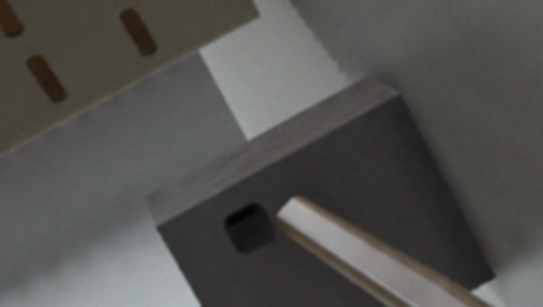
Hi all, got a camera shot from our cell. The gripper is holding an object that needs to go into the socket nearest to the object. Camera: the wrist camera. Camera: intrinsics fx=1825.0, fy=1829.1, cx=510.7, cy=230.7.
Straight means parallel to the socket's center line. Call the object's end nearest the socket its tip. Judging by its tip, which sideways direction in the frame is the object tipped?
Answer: Left
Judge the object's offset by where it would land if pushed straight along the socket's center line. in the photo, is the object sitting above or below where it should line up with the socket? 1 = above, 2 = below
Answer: 1
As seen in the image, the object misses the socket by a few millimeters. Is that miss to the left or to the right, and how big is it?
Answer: To the right, 5 mm
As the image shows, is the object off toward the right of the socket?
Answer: Yes
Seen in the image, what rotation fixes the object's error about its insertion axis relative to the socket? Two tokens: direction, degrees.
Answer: clockwise 16
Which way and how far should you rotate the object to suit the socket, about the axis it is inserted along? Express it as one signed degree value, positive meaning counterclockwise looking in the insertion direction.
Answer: -16°
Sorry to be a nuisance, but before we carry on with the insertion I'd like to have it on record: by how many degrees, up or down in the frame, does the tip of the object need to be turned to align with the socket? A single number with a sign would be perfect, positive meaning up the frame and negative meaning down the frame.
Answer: +3°
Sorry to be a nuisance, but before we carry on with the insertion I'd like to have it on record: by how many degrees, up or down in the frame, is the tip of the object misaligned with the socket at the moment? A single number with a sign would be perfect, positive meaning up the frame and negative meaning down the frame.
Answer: -3°
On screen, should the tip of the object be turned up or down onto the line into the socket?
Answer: up
